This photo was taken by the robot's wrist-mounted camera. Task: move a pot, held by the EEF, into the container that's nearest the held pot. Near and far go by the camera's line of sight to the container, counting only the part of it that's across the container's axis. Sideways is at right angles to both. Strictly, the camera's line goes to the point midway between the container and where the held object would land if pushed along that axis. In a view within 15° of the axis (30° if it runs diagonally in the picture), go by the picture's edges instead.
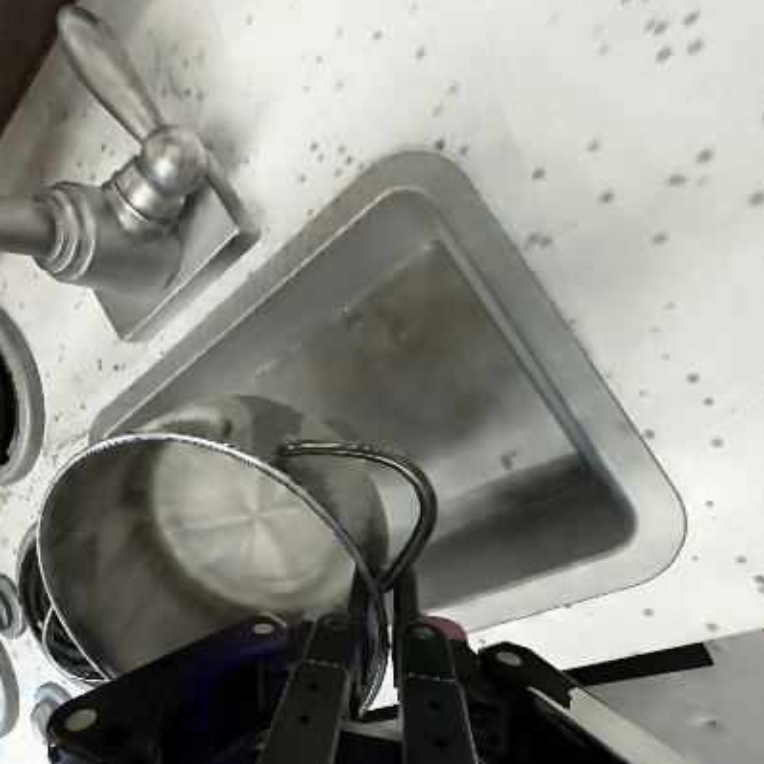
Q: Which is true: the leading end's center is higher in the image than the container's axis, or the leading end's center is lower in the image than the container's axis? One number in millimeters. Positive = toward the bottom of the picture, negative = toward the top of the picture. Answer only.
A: 3.5
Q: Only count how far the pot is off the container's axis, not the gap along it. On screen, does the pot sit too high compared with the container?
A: No
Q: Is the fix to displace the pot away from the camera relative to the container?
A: No
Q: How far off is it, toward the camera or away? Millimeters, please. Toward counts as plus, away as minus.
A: -11.9 mm
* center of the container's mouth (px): (299, 477)
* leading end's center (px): (257, 514)
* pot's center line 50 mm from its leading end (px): (208, 587)
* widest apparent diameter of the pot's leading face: 234 px
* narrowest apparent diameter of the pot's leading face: 188 px
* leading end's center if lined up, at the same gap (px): (271, 495)
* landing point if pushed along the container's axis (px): (286, 495)
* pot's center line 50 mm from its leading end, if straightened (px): (186, 563)
